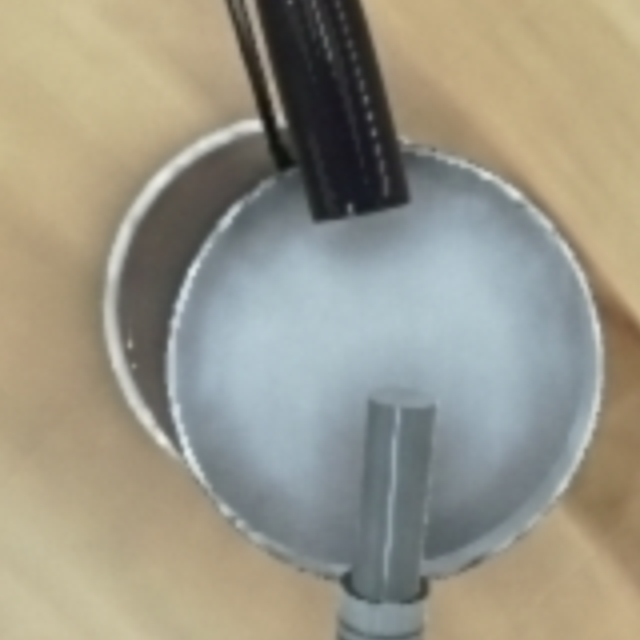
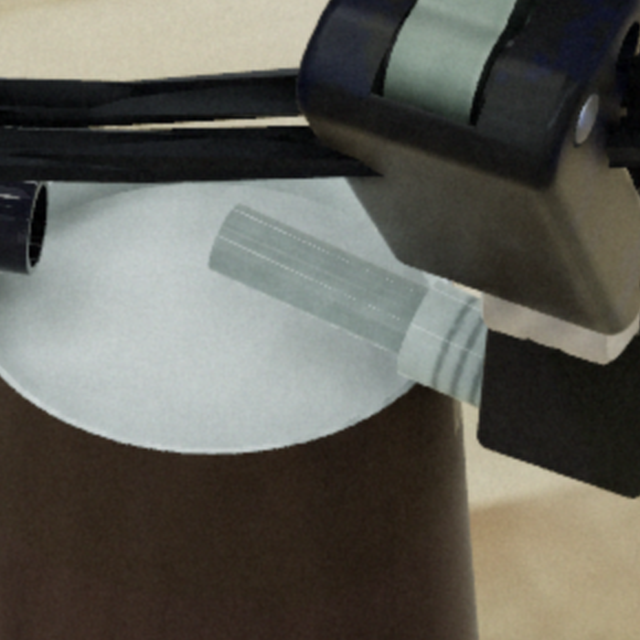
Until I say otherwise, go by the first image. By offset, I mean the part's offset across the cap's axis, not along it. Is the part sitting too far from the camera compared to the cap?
No
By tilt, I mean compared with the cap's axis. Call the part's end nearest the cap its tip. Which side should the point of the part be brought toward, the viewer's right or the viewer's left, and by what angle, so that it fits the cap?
The viewer's left, 16°
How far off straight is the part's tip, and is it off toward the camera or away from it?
5°, toward the camera
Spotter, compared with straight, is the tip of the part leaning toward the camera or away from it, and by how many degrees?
Toward the camera, 5°
